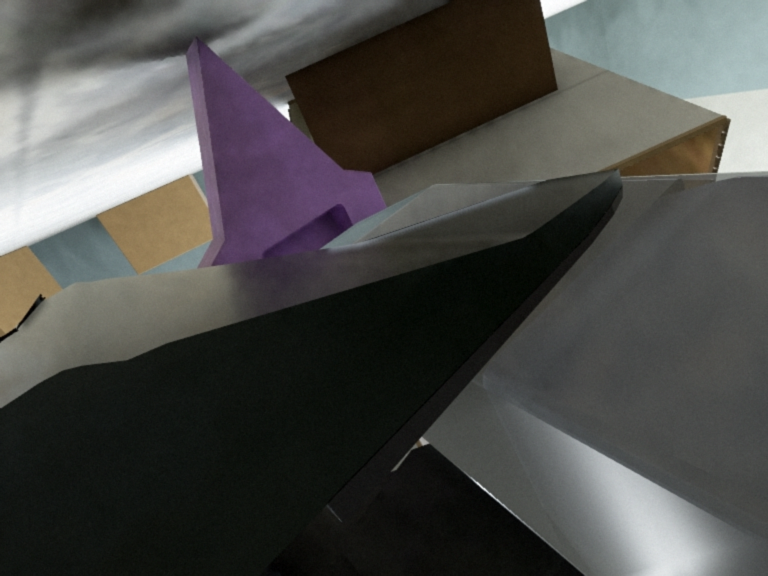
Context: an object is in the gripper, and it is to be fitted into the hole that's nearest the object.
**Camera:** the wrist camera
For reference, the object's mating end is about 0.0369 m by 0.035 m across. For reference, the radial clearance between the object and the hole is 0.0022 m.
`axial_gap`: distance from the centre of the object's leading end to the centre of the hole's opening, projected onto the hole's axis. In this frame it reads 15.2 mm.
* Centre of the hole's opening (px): (325,267)
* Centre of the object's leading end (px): (347,272)
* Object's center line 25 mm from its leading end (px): (379,284)
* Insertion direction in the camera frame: [-0.59, -0.12, 0.80]
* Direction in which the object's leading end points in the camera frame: [-0.51, -0.19, 0.84]
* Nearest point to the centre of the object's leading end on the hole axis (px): (344,270)
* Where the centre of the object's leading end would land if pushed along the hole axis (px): (329,269)
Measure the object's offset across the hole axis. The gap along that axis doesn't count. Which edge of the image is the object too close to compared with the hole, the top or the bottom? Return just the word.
bottom
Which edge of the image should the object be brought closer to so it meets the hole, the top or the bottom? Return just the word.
top
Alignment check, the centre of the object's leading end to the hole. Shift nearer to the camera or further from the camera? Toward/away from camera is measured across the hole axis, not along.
Nearer
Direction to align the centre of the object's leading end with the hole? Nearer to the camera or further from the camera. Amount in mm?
Nearer, 1.8 mm
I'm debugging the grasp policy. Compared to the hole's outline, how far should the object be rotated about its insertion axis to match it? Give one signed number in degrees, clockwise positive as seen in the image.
3°
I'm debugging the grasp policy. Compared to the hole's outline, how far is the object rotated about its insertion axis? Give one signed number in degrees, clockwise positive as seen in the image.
-3°
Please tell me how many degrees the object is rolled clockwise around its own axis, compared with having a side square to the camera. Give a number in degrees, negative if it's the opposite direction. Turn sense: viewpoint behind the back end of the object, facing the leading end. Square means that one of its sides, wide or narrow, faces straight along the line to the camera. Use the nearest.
36
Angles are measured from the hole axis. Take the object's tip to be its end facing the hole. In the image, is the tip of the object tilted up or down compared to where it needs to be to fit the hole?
up
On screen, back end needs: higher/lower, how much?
Higher, 5°
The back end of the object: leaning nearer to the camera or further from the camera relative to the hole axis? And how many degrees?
Nearer, 4 degrees
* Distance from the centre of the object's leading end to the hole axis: 1.9 mm
